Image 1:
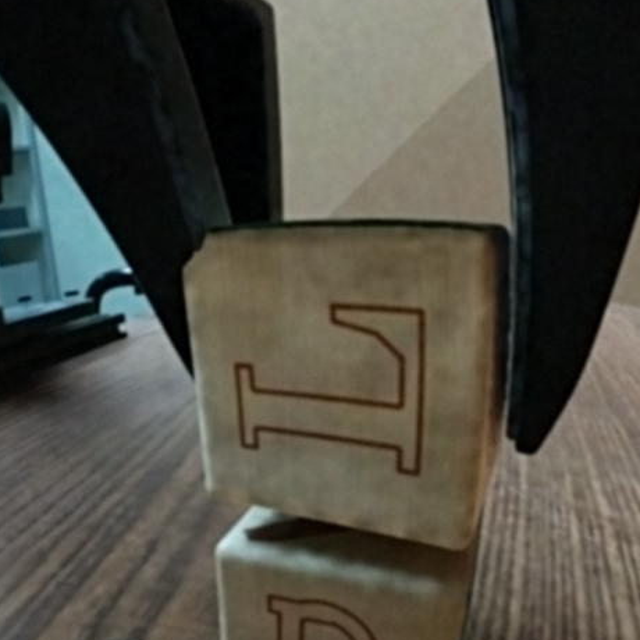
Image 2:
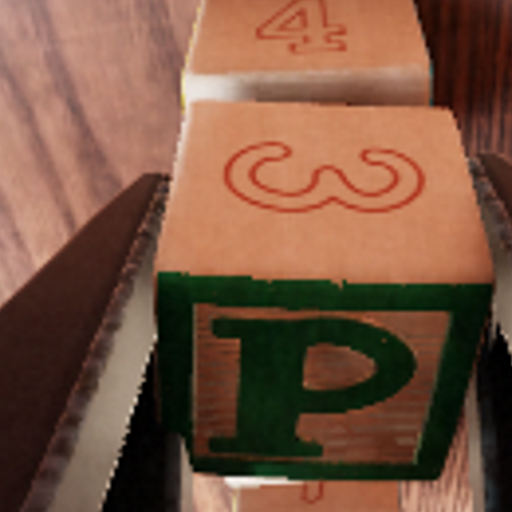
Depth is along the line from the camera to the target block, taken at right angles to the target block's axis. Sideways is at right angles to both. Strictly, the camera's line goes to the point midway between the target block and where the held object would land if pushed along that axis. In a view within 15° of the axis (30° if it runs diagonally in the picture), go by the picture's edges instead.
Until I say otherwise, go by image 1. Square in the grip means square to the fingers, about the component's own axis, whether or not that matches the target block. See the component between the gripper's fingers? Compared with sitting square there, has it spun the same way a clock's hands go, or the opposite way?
It has spun the same way as a clock's hands, by 6°.
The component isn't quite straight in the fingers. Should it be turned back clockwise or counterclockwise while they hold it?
It should be turned back counterclockwise, 6 degrees.
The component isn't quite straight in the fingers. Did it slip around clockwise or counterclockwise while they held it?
It slipped around clockwise, 6 degrees.
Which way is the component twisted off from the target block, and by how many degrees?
Clockwise, 5°
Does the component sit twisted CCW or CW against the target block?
It sits twisted 5° CW.
